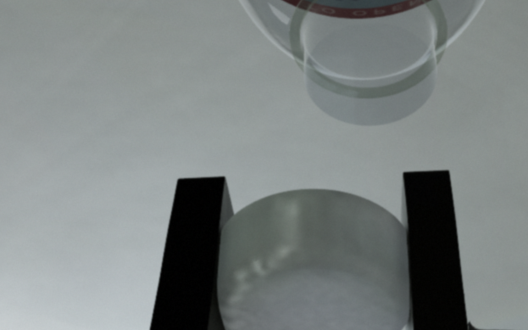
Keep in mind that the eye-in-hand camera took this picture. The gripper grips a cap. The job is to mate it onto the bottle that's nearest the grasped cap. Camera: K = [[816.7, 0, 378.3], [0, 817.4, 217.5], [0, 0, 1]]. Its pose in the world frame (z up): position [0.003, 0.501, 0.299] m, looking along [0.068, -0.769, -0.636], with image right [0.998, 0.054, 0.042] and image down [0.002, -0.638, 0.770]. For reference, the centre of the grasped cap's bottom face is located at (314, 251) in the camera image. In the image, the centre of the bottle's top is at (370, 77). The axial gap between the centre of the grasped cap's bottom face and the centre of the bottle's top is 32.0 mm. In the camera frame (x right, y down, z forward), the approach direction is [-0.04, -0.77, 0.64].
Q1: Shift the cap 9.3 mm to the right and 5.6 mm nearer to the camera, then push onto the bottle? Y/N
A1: Yes. It's already straight, so go ahead.
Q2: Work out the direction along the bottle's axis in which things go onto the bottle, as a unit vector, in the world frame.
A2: [0.00, 0.00, -1.00]
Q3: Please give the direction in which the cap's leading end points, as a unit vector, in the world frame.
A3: [0.00, -0.01, -1.00]
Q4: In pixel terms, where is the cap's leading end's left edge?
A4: (217, 253)
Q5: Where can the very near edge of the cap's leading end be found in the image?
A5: (310, 186)
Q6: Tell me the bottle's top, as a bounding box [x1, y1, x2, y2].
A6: [304, 22, 438, 125]
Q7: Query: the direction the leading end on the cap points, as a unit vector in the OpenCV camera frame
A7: [-0.04, -0.76, 0.65]
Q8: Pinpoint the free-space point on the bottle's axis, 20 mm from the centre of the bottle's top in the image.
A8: (375, 164)
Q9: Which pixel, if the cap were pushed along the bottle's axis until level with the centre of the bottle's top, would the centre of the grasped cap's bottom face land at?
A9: (316, 103)
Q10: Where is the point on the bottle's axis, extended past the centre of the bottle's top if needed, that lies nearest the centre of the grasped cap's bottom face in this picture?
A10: (378, 226)
